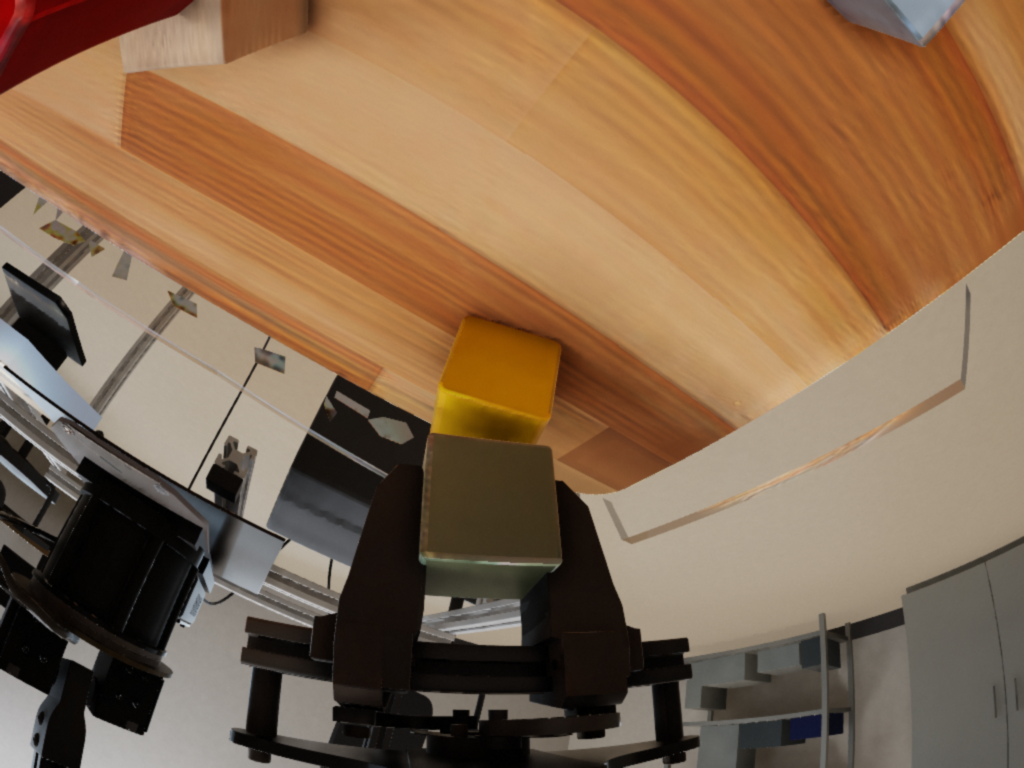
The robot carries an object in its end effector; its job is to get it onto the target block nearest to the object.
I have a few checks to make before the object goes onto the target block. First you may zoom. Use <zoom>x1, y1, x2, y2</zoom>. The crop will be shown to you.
<zoom>290, 330, 620, 660</zoom>
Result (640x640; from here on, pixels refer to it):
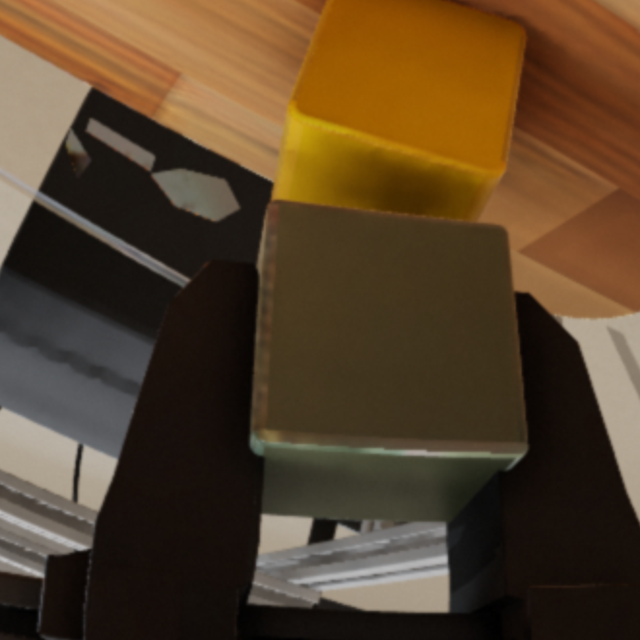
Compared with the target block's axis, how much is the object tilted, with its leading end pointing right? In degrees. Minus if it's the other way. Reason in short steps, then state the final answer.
Leading end at [368, 268]
30 mm back along its center line: [371, 488]
If it were straight, that would be at [315, 482]
The difference has a component of 55.8 px right
At about 8.67 px/mm, that's 55.8 / 8.67 = 6.4 mm
Its back end leans asin(6.4 / 30) = 12° that way, so its leading end points left
Answer: -12
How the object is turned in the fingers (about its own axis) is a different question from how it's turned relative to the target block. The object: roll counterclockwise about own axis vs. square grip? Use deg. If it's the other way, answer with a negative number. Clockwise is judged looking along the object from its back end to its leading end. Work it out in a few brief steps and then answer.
Across its leading end, its midline runs from [256, 257] to [477, 277]
Square in the fingers, that would run from [256, 258] to [477, 276]
So it's rolled about 1° clockwise
Answer: -1
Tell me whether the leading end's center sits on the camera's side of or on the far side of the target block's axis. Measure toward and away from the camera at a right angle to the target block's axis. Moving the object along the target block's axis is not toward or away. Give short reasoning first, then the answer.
Leading end at [368, 268], target block at [372, 209]
Gap along the axis ≈ 9.7 mm
Pushed straight on, it lands at [383, 208]
Its miss has a component of 3.1 px towards the camera
Scale that way ≈ 4.01 px/mm
Offset = 3.1 / 4.01 = 0.8 mm
Answer: Camera's side
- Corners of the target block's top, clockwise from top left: [286, 115], [501, 178], [444, 285], [265, 233]
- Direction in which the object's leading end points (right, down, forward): [-0.04, -0.76, 0.65]
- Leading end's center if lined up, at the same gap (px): [357, 268]
